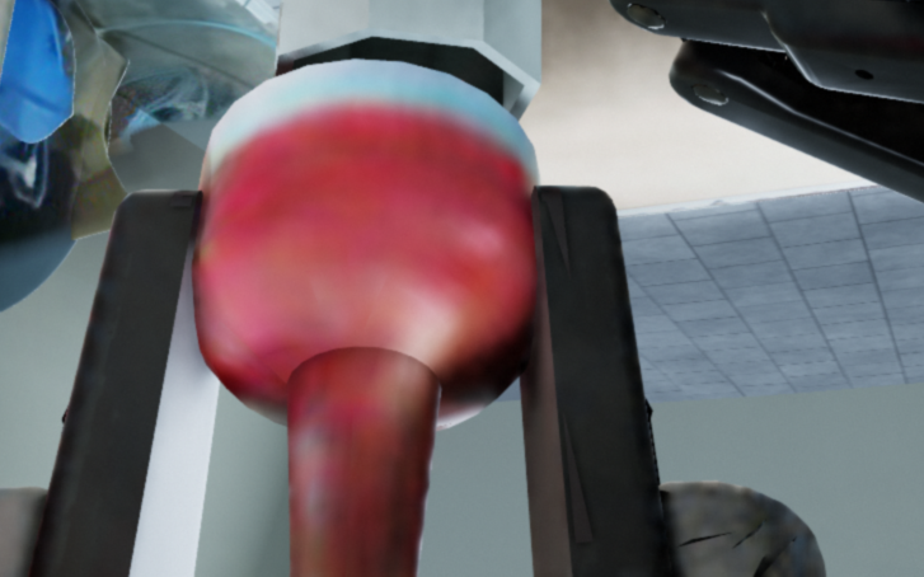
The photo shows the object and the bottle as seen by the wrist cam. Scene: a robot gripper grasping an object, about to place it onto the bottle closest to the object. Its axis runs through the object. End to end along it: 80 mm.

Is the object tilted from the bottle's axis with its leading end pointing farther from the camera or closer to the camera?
farther
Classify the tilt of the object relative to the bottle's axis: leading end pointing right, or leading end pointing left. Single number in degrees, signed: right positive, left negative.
0
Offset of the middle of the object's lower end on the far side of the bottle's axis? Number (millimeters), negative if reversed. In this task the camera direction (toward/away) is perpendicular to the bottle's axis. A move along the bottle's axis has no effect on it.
2.8
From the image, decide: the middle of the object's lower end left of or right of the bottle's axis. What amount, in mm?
2.4 mm left
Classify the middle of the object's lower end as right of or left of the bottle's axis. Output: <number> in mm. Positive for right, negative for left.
-2.4
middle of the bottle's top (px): (403, 94)
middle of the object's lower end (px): (373, 182)
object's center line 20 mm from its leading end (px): (366, 359)
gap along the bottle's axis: 7.8 mm
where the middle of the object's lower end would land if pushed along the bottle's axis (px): (377, 106)
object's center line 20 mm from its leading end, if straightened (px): (364, 396)
